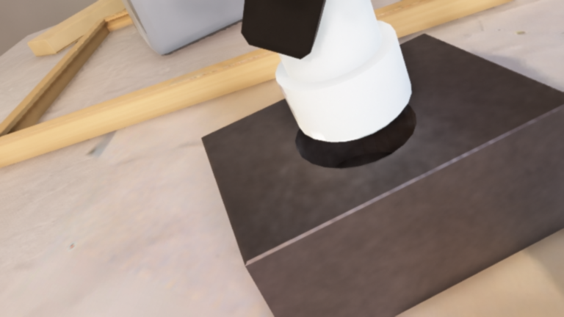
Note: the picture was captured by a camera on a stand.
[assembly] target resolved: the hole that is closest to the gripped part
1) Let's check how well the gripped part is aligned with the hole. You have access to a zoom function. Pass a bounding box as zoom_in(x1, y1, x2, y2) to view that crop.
zoom_in(220, 0, 480, 260)
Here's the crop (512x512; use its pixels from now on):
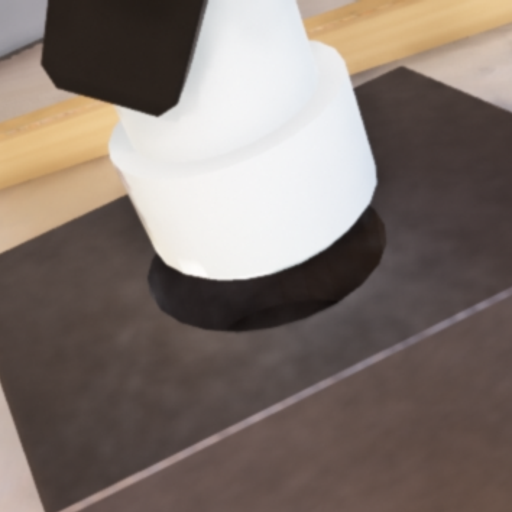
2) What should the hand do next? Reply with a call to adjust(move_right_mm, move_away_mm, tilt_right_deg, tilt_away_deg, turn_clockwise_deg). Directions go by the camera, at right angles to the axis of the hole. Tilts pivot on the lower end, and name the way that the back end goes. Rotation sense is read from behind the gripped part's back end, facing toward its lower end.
adjust(-2.0, -4.2, 5, 2, 0)
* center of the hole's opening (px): (261,252)
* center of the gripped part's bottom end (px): (263,211)
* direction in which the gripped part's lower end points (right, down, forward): [0.40, 0.72, 0.57]
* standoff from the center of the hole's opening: 4.8 mm
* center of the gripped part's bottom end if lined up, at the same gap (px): (254,228)
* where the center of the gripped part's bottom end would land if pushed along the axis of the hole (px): (269,235)
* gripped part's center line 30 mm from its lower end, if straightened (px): (216,37)
